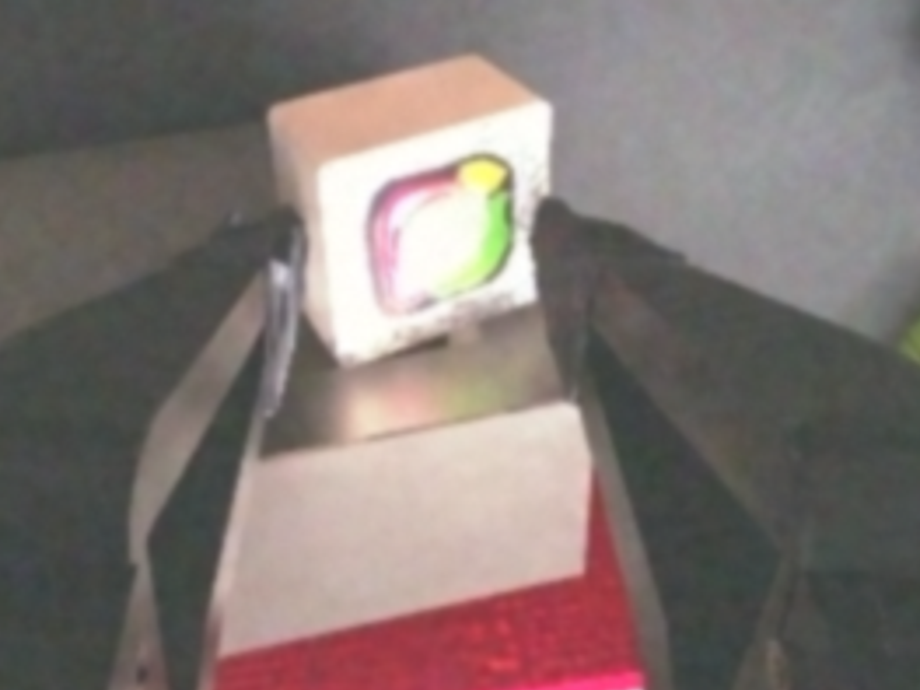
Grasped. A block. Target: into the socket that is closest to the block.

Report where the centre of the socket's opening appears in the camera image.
[350, 316]
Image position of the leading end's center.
[416, 298]
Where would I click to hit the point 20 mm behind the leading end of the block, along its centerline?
[412, 196]
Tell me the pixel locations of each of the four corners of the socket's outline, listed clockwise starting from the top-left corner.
[227, 293], [445, 255], [484, 340], [238, 387]
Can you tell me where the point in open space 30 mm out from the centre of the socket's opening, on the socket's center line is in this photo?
[335, 160]
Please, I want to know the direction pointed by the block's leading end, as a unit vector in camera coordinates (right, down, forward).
[0.05, 0.87, 0.49]
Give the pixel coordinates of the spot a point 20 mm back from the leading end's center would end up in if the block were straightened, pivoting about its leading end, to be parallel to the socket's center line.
[411, 196]
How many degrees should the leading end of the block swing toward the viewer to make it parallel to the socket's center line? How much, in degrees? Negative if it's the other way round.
-0.7
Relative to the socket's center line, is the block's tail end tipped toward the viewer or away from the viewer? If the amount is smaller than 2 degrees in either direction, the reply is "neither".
neither
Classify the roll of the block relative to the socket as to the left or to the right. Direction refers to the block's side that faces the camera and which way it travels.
Right
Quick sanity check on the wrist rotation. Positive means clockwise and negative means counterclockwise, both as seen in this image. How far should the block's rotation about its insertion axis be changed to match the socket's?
13.8°
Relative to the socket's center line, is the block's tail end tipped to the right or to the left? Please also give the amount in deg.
0.6 degrees right
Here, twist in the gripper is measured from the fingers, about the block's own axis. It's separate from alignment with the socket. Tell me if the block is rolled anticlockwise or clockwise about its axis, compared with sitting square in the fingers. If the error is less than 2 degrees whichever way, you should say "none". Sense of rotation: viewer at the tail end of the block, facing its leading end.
Anticlockwise
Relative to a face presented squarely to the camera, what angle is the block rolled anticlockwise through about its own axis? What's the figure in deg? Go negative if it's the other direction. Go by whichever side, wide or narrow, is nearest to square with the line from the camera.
+26.0
